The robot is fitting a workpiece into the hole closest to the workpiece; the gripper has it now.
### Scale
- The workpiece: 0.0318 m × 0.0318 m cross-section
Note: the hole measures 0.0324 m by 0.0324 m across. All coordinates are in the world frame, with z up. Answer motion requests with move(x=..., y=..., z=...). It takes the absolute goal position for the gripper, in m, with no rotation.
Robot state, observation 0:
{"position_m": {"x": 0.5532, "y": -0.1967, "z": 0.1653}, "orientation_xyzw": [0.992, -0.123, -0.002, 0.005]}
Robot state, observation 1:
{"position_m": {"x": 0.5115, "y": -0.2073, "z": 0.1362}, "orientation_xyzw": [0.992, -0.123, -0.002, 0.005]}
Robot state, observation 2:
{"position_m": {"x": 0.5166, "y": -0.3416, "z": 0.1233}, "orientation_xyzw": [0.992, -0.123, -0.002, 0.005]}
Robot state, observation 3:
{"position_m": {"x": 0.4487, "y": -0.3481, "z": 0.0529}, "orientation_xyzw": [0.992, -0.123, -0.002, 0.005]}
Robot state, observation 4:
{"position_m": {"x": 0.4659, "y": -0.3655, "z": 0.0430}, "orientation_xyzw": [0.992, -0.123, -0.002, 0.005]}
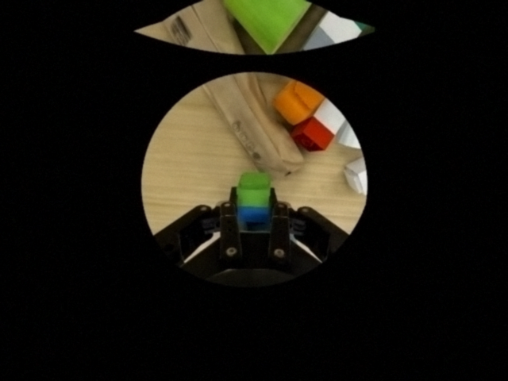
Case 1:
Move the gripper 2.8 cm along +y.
move(x=0.4659, y=-0.3375, z=0.0430)
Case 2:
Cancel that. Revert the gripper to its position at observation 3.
move(x=0.4487, y=-0.3481, z=0.0529)
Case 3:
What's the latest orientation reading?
[0.992, -0.123, -0.002, 0.005]
